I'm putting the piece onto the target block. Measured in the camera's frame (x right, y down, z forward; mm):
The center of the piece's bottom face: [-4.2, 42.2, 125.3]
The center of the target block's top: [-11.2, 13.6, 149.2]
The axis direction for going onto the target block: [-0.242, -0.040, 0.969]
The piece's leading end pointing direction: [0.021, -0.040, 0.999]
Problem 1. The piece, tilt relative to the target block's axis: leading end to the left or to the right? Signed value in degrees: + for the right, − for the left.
15
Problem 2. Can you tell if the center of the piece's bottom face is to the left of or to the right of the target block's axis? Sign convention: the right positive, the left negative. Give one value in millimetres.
0.7
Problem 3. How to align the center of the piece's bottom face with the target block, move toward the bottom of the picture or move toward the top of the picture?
Up
